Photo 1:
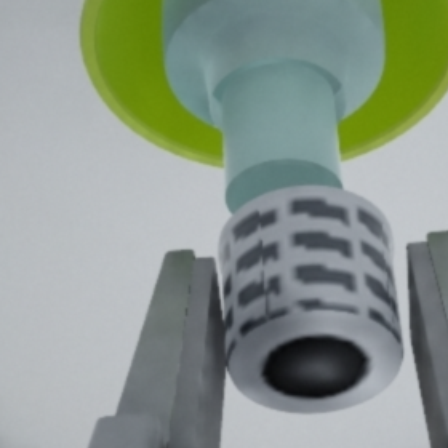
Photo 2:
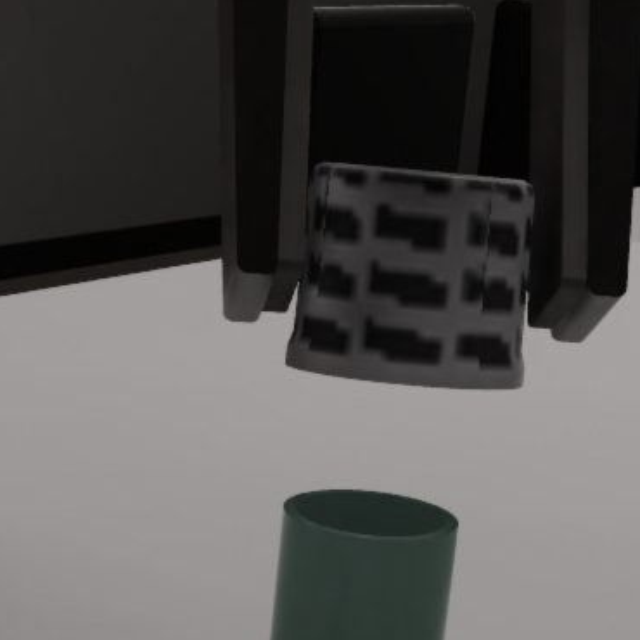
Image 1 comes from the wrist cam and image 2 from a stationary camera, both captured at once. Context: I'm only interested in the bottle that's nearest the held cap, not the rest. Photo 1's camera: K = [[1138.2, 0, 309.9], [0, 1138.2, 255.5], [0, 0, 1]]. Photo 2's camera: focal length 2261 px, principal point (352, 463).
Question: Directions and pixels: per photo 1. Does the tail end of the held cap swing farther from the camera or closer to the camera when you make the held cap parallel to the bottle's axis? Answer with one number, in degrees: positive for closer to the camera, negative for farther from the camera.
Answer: -7

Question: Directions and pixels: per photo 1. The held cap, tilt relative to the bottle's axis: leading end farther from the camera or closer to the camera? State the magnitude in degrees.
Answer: farther, 7°
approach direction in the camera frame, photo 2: [-0.10, 0.96, 0.24]
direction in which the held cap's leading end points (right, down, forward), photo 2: [-0.09, 0.99, 0.13]
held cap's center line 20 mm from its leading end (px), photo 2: (420, 199)
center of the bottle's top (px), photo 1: (284, 196)
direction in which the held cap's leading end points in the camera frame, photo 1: [-0.06, -0.75, 0.66]
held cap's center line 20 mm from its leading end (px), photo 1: (314, 350)
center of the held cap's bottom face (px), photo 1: (305, 247)

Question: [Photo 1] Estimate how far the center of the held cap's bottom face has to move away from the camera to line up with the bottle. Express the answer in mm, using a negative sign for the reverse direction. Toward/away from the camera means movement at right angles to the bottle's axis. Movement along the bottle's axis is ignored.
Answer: +6.3

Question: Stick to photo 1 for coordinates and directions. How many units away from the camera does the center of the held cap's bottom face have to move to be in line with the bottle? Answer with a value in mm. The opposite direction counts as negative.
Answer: +6.3
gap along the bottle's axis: 15.0 mm
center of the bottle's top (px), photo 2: (371, 513)
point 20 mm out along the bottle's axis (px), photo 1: (290, 297)
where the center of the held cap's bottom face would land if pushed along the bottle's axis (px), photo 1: (300, 172)
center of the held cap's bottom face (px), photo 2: (404, 374)
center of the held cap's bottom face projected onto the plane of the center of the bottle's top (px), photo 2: (390, 500)

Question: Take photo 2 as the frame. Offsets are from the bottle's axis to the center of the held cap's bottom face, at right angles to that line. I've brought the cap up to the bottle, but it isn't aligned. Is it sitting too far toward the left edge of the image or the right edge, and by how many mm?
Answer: The right edge, 2.1 mm

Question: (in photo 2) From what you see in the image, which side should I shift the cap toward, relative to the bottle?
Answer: The left
